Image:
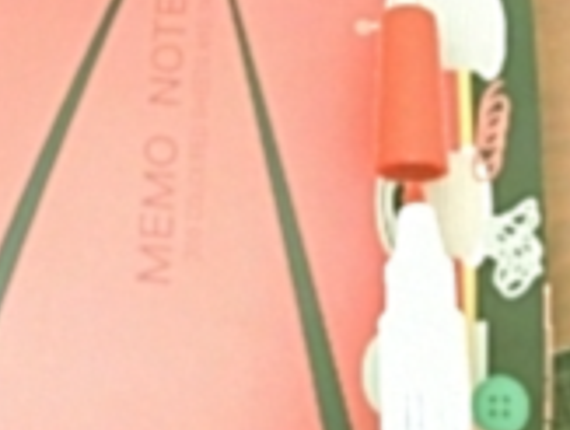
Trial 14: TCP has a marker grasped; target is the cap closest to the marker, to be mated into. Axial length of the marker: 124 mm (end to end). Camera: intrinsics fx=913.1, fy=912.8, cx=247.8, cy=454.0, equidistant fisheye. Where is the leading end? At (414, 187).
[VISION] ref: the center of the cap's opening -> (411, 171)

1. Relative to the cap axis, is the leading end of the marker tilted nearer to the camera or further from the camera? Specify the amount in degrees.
further, 15°

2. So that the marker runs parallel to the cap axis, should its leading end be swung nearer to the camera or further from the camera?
nearer

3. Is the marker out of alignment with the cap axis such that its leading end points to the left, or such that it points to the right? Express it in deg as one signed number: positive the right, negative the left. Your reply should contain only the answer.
-3

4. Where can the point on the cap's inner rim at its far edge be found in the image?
(411, 181)

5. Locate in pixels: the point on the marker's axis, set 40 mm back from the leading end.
(423, 377)

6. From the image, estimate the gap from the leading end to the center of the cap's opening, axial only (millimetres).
4.0 mm

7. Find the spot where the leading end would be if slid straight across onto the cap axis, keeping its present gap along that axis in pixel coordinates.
(411, 190)

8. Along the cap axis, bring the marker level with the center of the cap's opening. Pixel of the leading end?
(414, 168)

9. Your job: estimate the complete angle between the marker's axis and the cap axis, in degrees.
15°
